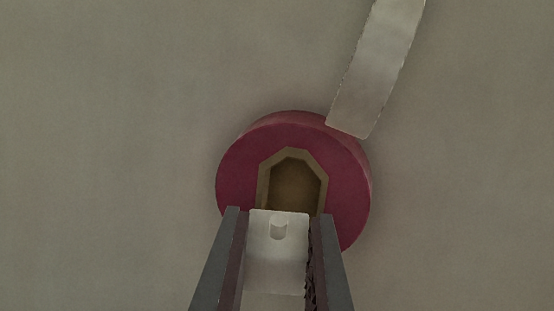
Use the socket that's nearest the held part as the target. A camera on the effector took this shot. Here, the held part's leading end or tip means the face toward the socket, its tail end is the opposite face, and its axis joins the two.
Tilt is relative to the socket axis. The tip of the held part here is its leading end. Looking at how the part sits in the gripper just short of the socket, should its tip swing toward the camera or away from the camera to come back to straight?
Its tip should swing 16° away from the camera.

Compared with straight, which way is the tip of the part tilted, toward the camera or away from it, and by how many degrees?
Toward the camera, 16°

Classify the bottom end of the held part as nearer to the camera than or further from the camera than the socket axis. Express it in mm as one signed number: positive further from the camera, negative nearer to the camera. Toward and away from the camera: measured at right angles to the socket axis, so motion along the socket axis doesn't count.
0

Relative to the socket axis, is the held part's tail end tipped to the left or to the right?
Right

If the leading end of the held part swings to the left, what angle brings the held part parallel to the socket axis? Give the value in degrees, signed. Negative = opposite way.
-14

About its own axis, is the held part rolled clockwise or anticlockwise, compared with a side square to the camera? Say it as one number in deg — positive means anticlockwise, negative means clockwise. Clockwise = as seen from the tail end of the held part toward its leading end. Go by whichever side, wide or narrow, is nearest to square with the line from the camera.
-1

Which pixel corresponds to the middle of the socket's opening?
(290, 198)

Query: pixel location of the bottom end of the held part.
(277, 228)

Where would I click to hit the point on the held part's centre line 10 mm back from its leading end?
(275, 256)

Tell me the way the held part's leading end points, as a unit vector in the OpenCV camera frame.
[0.06, -0.67, 0.74]

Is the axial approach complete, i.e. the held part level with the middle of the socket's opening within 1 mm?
No

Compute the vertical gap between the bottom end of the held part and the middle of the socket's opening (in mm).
20 mm

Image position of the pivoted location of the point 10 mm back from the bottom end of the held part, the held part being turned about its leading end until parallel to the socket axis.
(270, 246)

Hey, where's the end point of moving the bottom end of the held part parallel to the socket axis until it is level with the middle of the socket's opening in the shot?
(290, 198)
